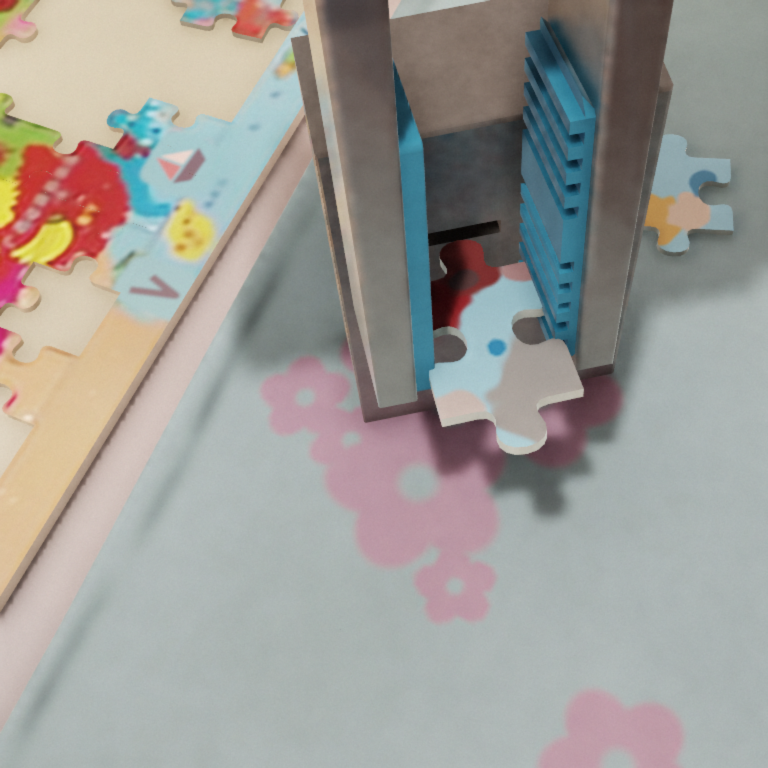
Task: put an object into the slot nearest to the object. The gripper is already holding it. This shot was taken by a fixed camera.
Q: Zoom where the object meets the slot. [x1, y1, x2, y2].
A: [220, 100, 650, 530]
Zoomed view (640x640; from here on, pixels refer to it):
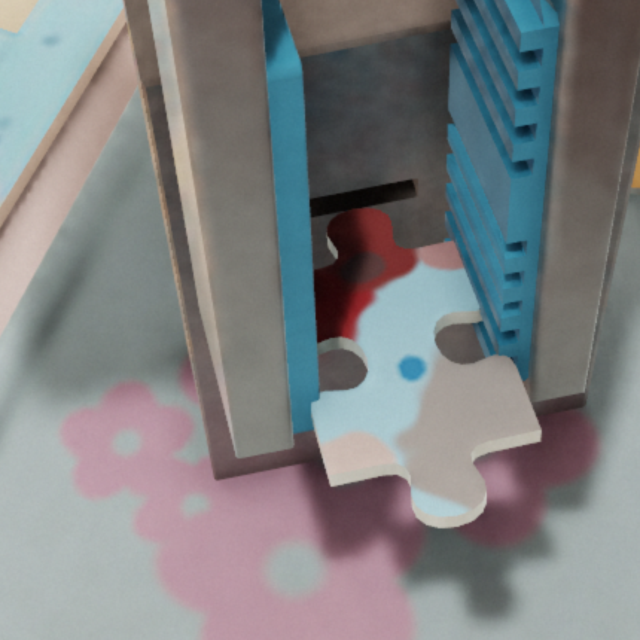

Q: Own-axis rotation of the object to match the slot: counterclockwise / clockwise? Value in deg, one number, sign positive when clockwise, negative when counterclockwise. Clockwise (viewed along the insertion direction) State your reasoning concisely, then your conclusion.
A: Across its leading end, its midline runs from [325, 220] to [380, 208]
Matched to the slot, that would run from [325, 220] to [380, 208]
So it's rolled about 0°
So: 0

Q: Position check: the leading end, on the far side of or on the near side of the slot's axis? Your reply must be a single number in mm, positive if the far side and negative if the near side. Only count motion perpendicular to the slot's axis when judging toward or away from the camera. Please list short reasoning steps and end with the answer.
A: Leading end at [353, 214], slot at [320, 206]
Gap along the axis ≈ 4.6 mm
Pushed straight in, it lands at [344, 181]
Its miss has a component of 17.4 px to the near side
Scale that way ≈ 5.39 px/mm
Offset = 17.4 / 5.39 = 3.2 mm
So: -3.2

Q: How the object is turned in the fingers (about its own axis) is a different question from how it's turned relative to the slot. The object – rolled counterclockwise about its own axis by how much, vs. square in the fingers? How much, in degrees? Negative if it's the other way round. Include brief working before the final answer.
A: Across its leading end, its midline runs from [325, 220] to [380, 208]
Square in the fingers, that would run from [325, 219] to [380, 209]
So it's rolled about 2° counterclockwise
So: +2

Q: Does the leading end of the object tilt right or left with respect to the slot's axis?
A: left

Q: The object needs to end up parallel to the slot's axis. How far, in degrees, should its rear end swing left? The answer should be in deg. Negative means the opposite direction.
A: +2

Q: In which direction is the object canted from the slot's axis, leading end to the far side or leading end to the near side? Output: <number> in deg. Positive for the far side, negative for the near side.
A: +9

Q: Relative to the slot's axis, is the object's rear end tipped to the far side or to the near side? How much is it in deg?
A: 9 degrees to the near side

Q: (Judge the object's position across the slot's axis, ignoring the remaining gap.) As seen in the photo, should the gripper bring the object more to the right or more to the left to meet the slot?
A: It should bring it more to the left.

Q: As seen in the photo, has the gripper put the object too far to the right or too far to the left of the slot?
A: It has put it too far to the right.
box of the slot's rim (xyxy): [221, 177, 418, 234]
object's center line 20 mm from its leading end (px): [398, 349]
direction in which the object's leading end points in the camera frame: [-0.19, -0.76, 0.62]
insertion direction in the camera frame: [-0.18, -0.85, 0.50]
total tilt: 9 degrees
